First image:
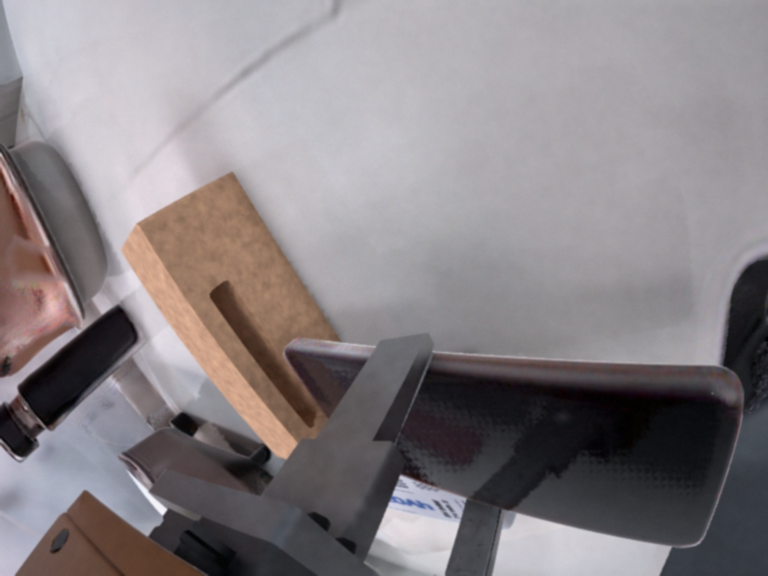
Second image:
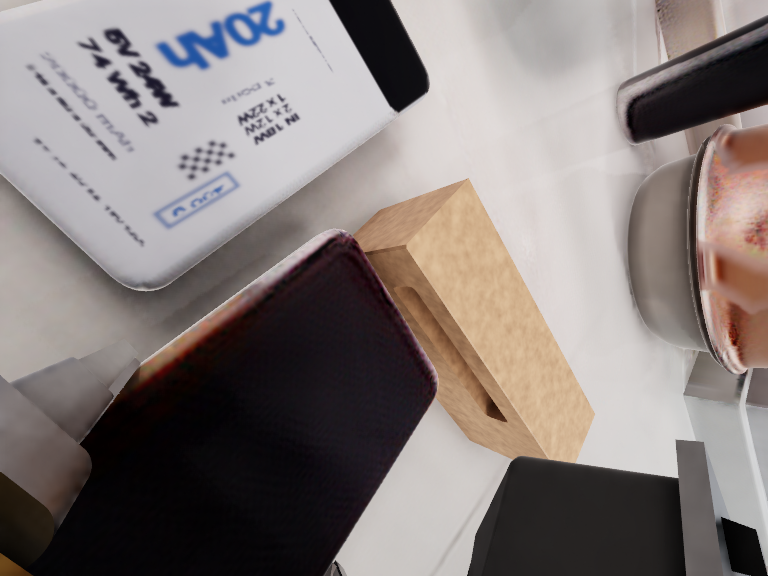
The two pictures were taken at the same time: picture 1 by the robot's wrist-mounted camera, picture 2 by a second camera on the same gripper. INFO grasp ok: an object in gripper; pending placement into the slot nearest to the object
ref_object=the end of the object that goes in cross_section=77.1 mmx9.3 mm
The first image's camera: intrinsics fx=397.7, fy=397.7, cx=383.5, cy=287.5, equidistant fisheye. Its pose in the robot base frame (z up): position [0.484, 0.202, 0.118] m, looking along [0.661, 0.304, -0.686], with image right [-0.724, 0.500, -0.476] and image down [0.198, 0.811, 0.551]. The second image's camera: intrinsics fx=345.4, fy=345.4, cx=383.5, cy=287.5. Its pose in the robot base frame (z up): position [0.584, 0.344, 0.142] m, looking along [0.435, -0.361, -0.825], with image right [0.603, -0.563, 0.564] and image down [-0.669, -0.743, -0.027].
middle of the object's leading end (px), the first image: (324, 403)
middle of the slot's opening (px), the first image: (269, 358)
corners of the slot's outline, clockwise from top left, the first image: (207, 293), (227, 278), (325, 411), (310, 430)
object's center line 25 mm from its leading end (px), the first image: (358, 413)
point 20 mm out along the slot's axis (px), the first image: (293, 355)
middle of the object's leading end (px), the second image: (392, 308)
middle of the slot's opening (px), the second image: (454, 360)
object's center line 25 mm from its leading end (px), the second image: (351, 354)
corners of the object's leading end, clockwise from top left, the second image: (337, 234), (351, 228), (441, 374), (425, 372)
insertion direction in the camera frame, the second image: [0.60, -0.67, 0.43]
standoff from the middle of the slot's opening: 5.2 mm
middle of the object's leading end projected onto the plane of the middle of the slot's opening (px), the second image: (400, 299)
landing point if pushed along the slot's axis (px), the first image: (318, 403)
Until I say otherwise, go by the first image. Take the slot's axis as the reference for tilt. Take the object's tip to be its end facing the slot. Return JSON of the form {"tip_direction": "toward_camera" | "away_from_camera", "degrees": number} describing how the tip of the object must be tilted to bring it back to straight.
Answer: {"tip_direction": "toward_camera", "degrees": 3}
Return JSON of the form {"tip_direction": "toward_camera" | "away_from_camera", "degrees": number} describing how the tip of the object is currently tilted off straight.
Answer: {"tip_direction": "away_from_camera", "degrees": 3}
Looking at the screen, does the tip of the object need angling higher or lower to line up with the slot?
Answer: Lower
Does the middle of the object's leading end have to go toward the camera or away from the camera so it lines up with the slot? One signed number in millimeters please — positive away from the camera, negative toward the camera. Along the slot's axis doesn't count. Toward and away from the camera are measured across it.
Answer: -26.8
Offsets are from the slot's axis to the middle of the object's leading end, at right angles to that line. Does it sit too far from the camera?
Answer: Yes.
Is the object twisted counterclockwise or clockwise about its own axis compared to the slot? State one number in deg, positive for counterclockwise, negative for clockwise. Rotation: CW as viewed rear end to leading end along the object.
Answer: 0
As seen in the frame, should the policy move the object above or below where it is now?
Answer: Above
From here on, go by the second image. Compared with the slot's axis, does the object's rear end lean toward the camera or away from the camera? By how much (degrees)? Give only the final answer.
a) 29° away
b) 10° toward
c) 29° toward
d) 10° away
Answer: b
